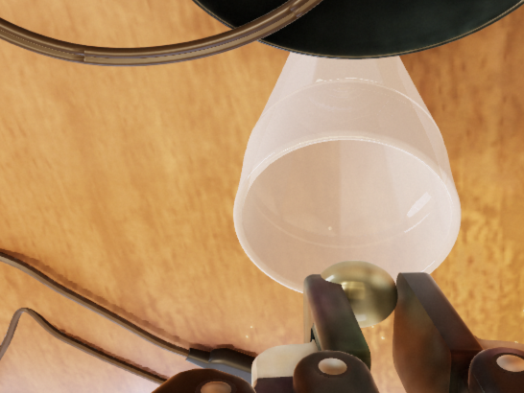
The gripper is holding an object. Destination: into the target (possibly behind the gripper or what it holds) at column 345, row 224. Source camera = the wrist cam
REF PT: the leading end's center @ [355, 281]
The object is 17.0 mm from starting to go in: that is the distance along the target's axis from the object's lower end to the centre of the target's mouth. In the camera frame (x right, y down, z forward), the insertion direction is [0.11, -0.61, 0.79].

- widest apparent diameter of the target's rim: 210 px
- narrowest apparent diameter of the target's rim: 154 px
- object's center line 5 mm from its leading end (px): [355, 300]
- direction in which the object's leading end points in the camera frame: [0.13, -0.66, 0.74]
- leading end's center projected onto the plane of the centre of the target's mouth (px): [353, 226]

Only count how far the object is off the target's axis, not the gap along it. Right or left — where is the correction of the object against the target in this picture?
Left

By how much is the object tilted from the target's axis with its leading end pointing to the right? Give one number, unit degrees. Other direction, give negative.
2

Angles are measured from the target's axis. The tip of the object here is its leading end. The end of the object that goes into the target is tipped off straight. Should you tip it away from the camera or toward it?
away

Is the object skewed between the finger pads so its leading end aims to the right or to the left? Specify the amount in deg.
9° right

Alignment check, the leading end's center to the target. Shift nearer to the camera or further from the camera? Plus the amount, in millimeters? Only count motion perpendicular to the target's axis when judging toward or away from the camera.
0.6 mm nearer

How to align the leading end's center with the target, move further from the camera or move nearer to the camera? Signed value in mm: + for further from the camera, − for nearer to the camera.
-0.6
